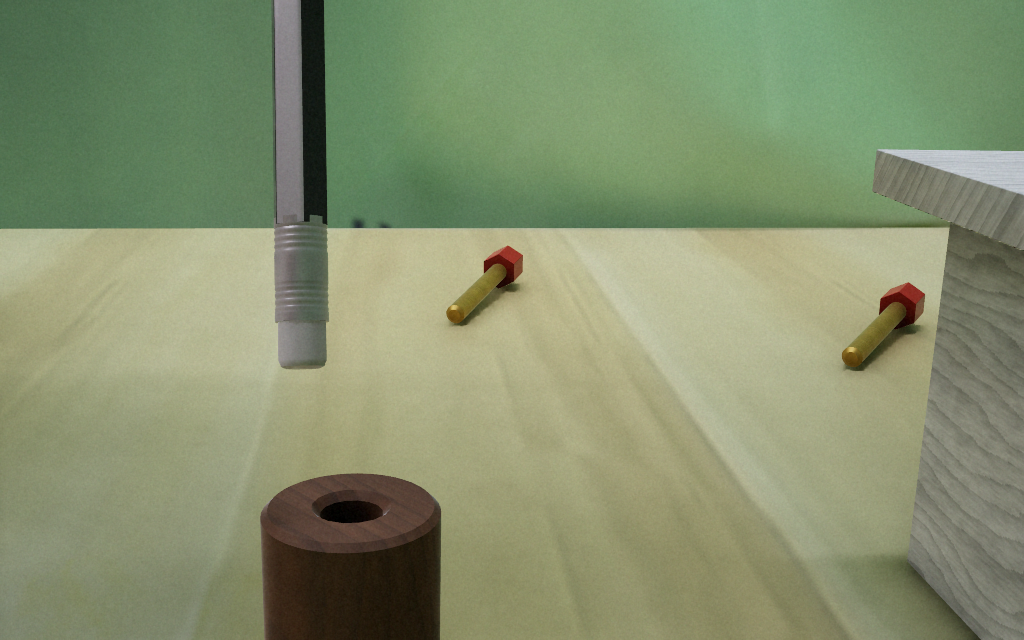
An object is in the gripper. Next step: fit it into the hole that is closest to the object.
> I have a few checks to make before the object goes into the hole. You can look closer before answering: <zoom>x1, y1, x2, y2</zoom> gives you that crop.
<zoom>100, 140, 580, 620</zoom>
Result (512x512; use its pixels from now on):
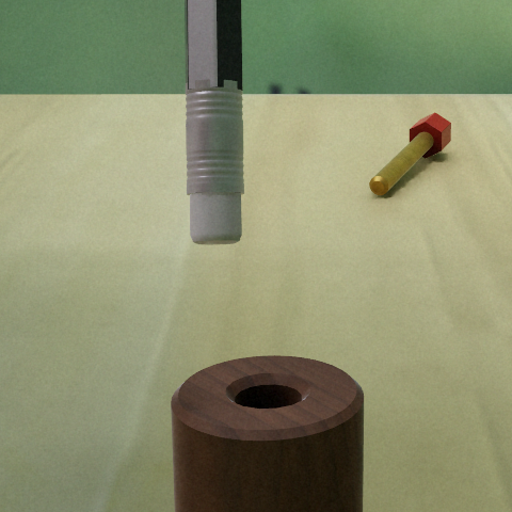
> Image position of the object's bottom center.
[216, 243]
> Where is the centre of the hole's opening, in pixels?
[268, 390]
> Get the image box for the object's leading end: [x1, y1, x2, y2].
[190, 242, 242, 245]
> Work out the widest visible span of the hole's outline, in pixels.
76 px
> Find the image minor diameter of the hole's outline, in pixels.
32 px
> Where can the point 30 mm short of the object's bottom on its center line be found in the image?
[213, 17]
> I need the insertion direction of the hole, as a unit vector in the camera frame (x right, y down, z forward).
[-0.03, 0.96, 0.27]
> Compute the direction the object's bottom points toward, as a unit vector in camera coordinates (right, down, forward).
[0.03, 1.00, -0.08]
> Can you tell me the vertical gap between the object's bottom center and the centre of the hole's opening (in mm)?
21 mm
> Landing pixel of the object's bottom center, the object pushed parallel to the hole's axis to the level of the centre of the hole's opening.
[219, 394]
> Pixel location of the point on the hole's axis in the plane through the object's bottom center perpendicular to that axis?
[266, 241]
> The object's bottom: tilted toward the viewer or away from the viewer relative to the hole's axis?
Toward
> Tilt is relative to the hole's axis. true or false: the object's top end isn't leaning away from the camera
false
